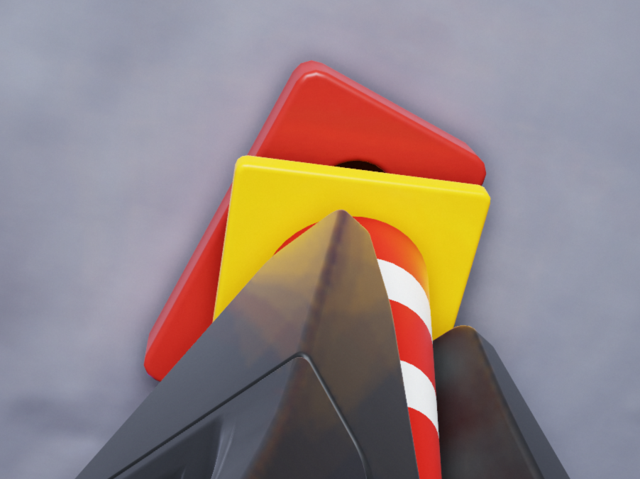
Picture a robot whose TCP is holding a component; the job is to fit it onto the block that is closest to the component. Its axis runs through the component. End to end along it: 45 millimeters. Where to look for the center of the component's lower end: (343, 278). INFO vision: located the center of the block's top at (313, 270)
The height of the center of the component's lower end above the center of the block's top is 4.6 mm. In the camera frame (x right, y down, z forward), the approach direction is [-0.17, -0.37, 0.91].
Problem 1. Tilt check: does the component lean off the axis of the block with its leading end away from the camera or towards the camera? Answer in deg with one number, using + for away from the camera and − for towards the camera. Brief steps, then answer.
Leading end at (343, 278)
10 mm back along its center line: (354, 328)
If it were straight, that would be at (354, 317)
The difference has a component of 10.9 px away from the camera
At about 8.35 px/mm, that's 10.9 / 8.35 = 1.3 mm
Its rear end leans asin(1.3 / 10) = 7° that way, so its leading end points towards the camera
Final answer: -7
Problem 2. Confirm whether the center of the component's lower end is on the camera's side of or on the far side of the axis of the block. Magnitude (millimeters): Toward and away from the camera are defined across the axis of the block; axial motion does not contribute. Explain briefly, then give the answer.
Leading end at (343, 278), block at (313, 270)
Gap along the axis ≈ 4.6 mm
Pushed straight on, it lands at (338, 262)
Its miss has a component of 1.8 px towards the camera
Scale that way ≈ 7.57 px/mm
Offset = 1.8 / 7.57 = 0.2 mm
Final answer: 0.2 mm to the camera's side
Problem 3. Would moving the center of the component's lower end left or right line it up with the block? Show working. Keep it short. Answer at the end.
Leading end at (343, 278), block at (313, 270)
Gap along the axis ≈ 4.6 mm
Pushed straight on, it lands at (338, 262)
Its miss has a component of 26.5 px right
Scale that way ≈ 8.35 px/mm
Offset = 26.5 / 8.35 = 3.2 mm
Final answer: left
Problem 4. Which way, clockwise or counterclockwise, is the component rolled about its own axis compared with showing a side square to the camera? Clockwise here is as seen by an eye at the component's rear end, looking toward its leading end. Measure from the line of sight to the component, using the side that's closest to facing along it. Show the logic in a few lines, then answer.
Across its leading end, its midline runs from (220, 266) to (457, 289)
Square to the camera, that would run from (223, 305) to (460, 251)
So it's rolled about 21° clockwise
Final answer: clockwise
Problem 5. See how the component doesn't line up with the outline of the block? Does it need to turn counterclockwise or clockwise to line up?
clockwise
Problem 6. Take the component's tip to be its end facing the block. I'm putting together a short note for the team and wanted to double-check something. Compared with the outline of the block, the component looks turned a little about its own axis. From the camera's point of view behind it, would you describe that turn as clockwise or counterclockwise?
Counterclockwise
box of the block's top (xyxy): [136, 62, 493, 444]
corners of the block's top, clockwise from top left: (302, 62), (493, 164), (322, 444), (136, 374)
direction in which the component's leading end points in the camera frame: [-0.17, -0.49, 0.85]
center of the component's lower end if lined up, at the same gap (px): (316, 286)
